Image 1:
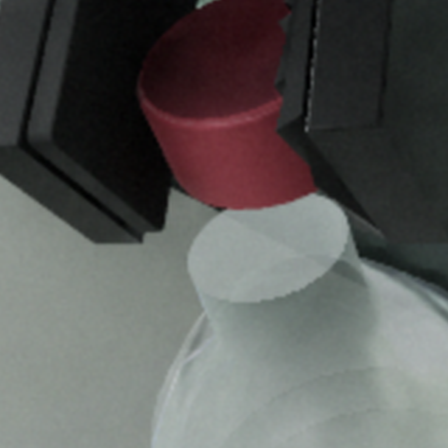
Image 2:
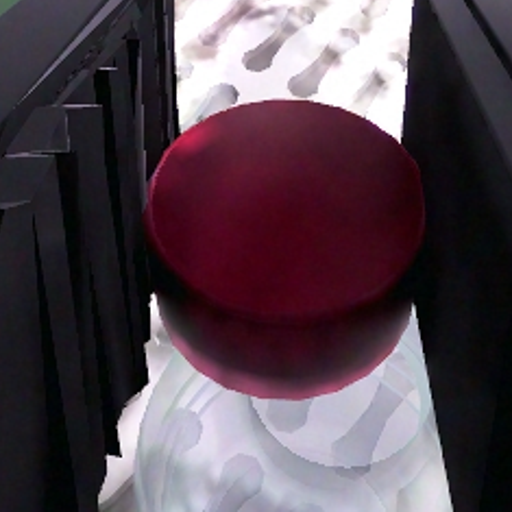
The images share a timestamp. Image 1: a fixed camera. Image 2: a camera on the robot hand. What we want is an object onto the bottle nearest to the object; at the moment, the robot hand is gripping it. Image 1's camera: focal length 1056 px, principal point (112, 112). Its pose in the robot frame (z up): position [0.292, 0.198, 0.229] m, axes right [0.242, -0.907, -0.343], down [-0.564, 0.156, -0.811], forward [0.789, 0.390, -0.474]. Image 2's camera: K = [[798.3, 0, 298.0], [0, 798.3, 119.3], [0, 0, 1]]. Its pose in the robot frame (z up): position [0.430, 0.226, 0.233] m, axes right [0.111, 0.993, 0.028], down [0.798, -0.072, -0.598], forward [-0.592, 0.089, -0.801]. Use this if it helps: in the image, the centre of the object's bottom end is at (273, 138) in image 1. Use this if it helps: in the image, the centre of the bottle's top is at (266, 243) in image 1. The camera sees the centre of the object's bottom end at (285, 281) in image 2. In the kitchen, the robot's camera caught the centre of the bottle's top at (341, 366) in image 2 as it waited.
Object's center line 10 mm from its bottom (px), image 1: (248, 75)
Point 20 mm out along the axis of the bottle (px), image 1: (222, 121)
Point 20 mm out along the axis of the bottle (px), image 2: (355, 294)
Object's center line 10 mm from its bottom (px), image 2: (286, 221)
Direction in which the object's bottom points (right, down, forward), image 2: [-0.02, 0.69, 0.72]
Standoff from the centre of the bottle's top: 18.3 mm
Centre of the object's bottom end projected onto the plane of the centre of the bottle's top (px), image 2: (283, 349)
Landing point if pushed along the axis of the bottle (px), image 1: (312, 252)
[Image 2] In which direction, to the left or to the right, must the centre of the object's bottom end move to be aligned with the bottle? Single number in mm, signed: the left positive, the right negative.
-6.9
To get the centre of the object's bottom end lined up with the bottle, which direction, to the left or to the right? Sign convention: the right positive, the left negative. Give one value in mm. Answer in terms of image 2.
6.9
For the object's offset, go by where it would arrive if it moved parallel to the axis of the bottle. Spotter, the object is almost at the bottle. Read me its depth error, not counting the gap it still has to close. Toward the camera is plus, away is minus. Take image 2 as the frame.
-1.2 mm
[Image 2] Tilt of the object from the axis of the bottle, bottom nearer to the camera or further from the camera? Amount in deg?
Nearer, 7 deg
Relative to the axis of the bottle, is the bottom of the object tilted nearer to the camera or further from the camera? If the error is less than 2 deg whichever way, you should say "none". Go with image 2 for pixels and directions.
Nearer
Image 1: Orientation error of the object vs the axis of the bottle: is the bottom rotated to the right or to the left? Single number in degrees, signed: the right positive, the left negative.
3
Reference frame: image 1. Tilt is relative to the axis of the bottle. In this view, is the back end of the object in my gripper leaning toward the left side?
Yes
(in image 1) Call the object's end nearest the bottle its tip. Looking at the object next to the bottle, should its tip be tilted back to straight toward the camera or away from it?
Its tip should be tilted back toward the camera.
